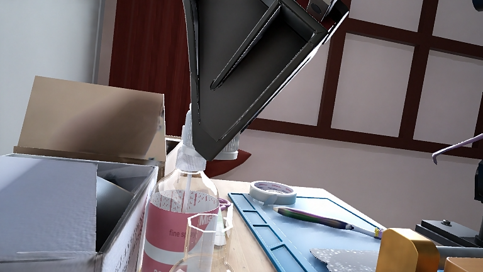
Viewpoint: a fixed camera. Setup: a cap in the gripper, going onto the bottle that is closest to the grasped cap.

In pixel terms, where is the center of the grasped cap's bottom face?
(209, 154)
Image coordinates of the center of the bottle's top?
(209, 222)
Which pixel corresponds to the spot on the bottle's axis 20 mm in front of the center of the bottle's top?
(214, 188)
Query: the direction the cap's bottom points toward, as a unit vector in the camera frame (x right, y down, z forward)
[-0.14, 0.99, 0.07]
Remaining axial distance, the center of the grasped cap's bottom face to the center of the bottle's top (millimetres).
39 mm
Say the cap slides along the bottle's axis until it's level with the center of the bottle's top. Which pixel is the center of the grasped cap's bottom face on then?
(201, 218)
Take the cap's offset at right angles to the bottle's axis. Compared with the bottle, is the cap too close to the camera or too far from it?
Too far
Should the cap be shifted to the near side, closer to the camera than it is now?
Yes
